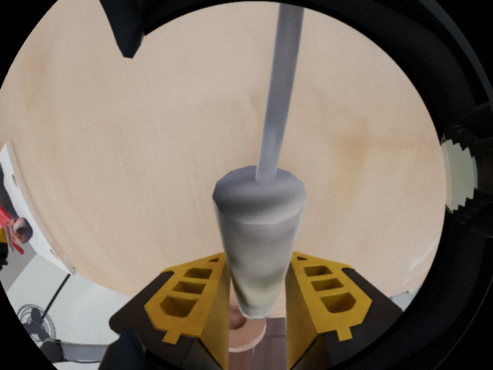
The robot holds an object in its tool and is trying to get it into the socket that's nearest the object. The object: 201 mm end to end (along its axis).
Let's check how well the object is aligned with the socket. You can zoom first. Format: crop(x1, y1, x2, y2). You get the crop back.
crop(170, 180, 350, 360)
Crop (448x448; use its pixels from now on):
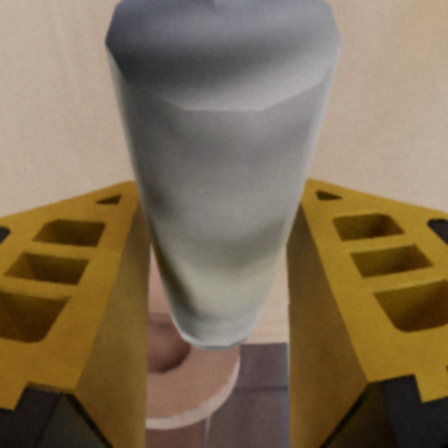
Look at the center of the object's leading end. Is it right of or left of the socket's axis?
Right
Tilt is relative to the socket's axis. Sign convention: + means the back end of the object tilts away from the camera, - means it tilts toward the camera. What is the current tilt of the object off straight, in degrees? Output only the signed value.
-10.1
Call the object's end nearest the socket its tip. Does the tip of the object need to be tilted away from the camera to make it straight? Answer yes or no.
no
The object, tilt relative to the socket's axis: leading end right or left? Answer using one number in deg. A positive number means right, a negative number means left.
-0.7
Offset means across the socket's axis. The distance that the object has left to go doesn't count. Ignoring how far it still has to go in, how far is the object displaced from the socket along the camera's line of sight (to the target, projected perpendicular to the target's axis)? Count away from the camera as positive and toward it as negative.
-8.7 mm
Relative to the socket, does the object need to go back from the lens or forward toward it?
Back from the lens, 8.7 mm.
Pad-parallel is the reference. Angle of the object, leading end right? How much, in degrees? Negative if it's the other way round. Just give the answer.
-1.2
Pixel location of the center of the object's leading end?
(215, 312)
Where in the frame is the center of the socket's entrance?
(155, 342)
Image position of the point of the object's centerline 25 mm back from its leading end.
(218, 288)
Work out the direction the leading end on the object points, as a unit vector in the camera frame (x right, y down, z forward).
[0.02, 0.80, 0.60]
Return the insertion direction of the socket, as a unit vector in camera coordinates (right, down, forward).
[0.07, 0.89, 0.45]
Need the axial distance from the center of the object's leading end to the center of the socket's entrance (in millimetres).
36.8
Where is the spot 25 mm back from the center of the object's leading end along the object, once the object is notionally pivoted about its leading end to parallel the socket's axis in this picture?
(213, 274)
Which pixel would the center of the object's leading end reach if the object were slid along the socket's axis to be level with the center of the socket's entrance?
(218, 350)
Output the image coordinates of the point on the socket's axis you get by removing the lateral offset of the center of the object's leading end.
(140, 302)
